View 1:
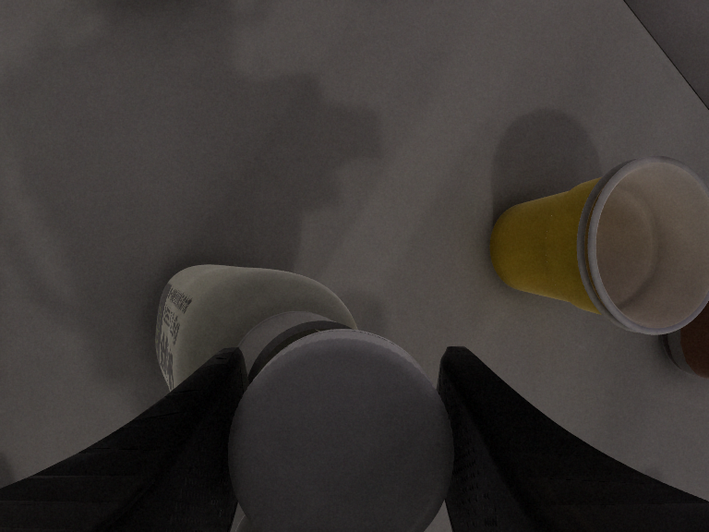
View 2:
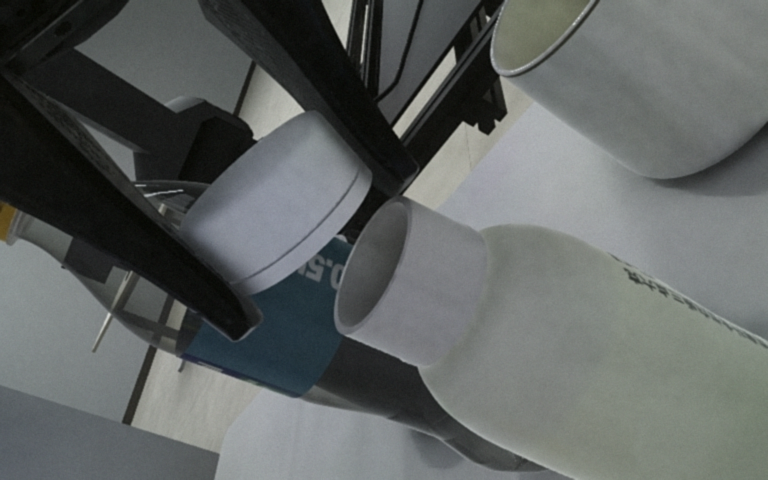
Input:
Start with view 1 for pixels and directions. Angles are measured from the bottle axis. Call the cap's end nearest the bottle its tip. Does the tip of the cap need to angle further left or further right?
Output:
Further left
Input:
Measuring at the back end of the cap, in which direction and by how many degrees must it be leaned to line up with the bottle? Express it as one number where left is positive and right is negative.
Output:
-22°
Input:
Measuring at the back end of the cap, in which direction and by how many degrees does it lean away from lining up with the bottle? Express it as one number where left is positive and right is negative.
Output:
+22°
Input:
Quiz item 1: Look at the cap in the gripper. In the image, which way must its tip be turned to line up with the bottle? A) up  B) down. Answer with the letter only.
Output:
A
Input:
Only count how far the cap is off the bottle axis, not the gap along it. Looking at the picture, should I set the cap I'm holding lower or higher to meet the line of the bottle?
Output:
higher
